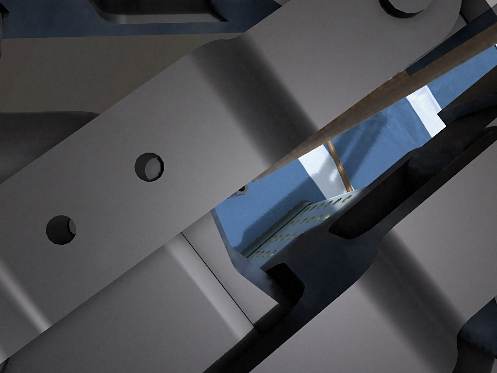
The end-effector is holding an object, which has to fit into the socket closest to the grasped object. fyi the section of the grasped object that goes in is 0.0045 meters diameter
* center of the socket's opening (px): (241, 187)
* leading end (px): (253, 180)
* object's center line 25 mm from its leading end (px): (262, 174)
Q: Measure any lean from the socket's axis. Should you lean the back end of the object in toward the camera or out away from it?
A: away
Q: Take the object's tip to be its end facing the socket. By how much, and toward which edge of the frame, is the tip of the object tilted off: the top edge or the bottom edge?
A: 4° toward the bottom edge
